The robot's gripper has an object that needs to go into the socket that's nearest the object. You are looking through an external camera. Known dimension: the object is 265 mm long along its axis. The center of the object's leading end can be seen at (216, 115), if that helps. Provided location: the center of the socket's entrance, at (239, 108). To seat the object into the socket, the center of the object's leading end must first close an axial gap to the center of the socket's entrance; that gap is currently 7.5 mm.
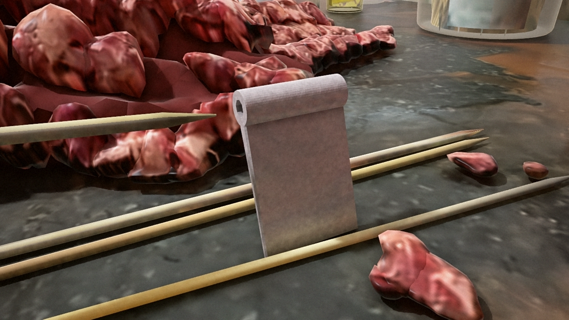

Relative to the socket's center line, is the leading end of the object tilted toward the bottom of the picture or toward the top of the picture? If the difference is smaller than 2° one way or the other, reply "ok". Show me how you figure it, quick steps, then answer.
Leading end at (216, 115)
50 mm back along its center line: (35, 133)
If it were straight, that would be at (38, 148)
The difference has a component of 15.3 px toward the top of the picture
At about 3.8 px/mm, that's 15.3 / 3.8 = 4.0 mm
Its rear end leans asin(4.0 / 50) = 5° that way, so its leading end points toward the bottom of the picture
Answer: Down
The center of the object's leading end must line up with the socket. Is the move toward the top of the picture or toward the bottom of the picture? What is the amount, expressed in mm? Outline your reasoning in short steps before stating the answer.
Leading end at (216, 115), socket at (239, 108)
Gap along the axis ≈ 7.5 mm
Pushed straight in, it lands at (238, 111)
Its miss has a component of 2.2 px toward the bottom of the picture
Scale that way ≈ 3.17 px/mm
Offset = 2.2 / 3.17 = 0.7 mm
Answer: Up, 0.7 mm
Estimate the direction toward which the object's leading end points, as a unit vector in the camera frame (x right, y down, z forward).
[0.90, -0.14, 0.42]
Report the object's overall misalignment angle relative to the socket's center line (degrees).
5°
